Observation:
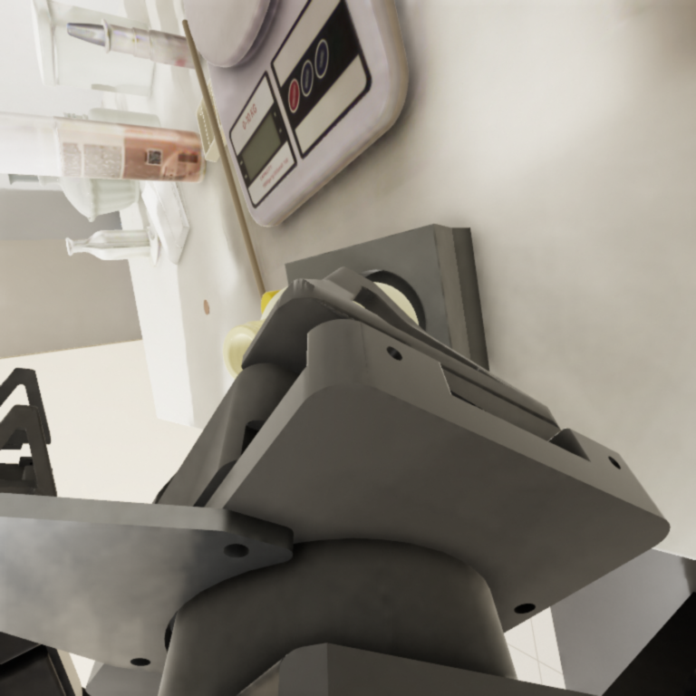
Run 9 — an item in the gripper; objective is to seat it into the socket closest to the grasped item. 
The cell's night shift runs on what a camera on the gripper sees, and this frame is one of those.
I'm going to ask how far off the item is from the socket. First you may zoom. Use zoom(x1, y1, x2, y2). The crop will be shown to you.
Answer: zoom(240, 220, 520, 500)
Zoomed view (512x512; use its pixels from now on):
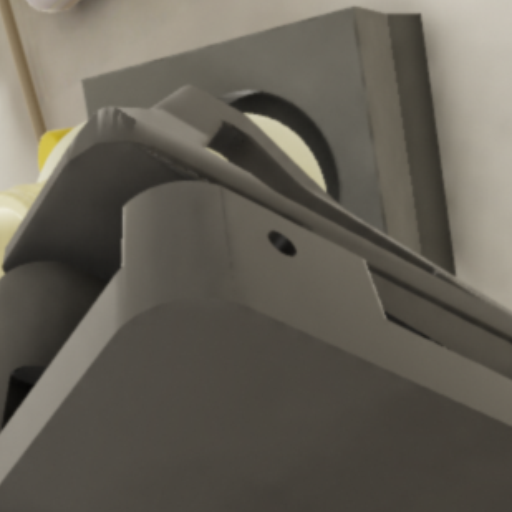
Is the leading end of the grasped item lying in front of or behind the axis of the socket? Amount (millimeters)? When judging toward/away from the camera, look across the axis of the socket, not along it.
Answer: in front, 1 mm
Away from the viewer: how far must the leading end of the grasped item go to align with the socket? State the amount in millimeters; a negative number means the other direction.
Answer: 1
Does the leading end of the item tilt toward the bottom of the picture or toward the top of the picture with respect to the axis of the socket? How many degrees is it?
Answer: down, 1°
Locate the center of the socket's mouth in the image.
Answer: (247, 189)
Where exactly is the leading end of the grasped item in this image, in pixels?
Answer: (249, 203)
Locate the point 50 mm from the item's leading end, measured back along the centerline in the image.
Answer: (106, 228)
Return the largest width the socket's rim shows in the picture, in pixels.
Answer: 196 px
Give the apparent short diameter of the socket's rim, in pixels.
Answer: 171 px
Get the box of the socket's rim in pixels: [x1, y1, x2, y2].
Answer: [166, 90, 339, 285]
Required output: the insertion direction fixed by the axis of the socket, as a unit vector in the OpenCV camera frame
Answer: [0.54, -0.14, 0.83]
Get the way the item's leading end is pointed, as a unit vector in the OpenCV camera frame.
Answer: [0.55, -0.12, 0.82]
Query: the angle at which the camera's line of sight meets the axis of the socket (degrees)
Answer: 29°
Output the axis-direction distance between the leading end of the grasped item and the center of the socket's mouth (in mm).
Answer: 1 mm
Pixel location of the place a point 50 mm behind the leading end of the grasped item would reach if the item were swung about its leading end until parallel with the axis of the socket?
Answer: (111, 234)
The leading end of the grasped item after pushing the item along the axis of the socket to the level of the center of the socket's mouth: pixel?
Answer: (252, 202)
